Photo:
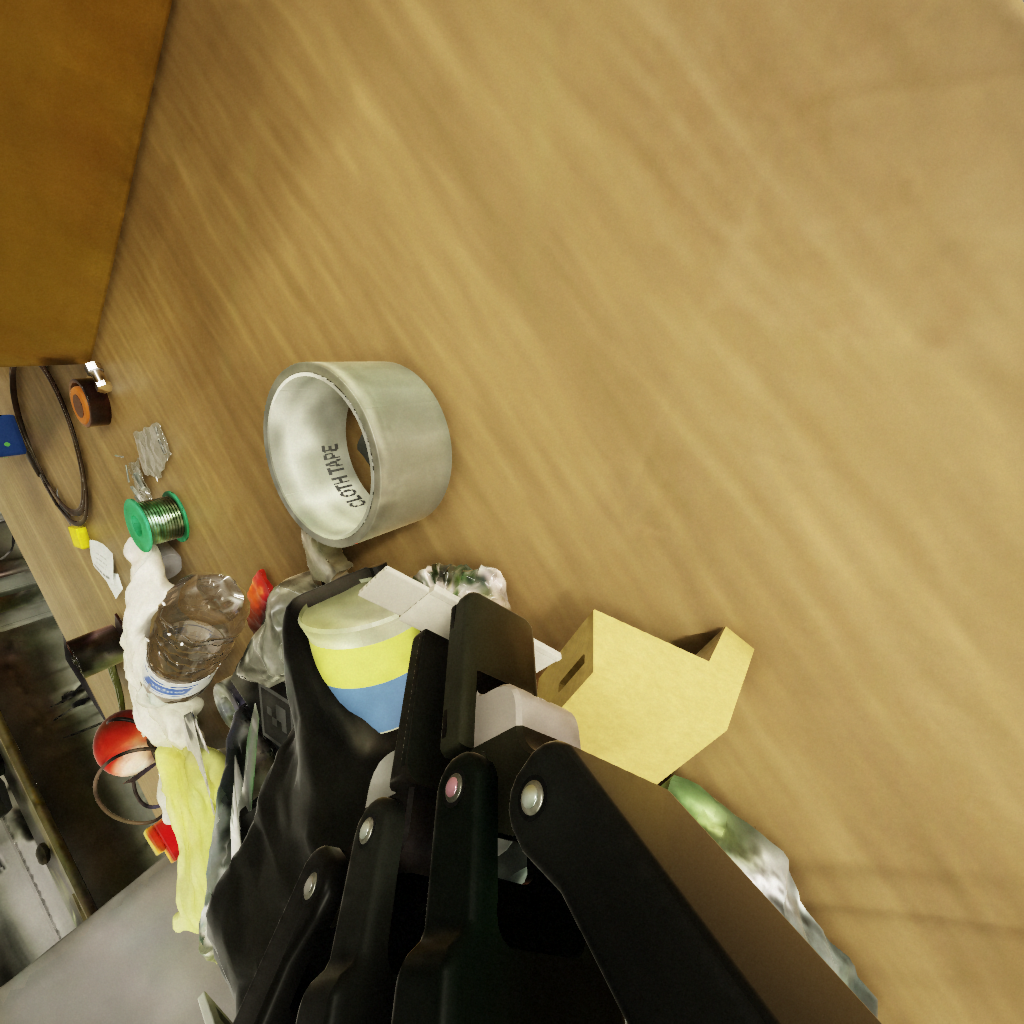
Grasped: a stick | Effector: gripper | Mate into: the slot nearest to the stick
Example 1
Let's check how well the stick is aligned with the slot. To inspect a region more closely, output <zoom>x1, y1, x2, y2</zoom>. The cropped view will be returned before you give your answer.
<zoom>400, 500, 700, 800</zoom>
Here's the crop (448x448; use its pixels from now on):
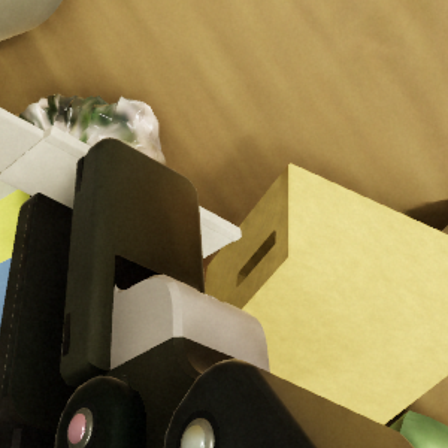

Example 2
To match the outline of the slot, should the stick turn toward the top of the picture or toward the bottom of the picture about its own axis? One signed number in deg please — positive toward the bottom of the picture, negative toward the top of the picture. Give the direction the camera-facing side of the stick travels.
-2

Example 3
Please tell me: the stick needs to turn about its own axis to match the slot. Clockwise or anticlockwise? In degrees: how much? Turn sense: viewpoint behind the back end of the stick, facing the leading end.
2° anticlockwise

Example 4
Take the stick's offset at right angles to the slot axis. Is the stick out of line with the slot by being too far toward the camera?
Yes

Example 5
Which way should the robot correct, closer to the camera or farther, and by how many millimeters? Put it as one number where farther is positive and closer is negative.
+16.5 mm

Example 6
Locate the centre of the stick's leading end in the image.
(212, 249)

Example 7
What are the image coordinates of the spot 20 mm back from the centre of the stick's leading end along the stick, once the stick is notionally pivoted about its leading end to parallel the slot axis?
(116, 208)

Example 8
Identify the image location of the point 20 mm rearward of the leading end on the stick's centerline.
(133, 209)

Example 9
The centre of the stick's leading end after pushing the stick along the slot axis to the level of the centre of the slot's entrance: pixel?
(280, 279)

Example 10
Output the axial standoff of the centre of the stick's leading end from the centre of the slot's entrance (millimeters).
14.6

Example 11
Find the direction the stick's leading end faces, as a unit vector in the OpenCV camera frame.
[0.73, 0.51, 0.46]

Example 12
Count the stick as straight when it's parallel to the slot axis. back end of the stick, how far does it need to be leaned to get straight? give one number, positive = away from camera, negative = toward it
+23°
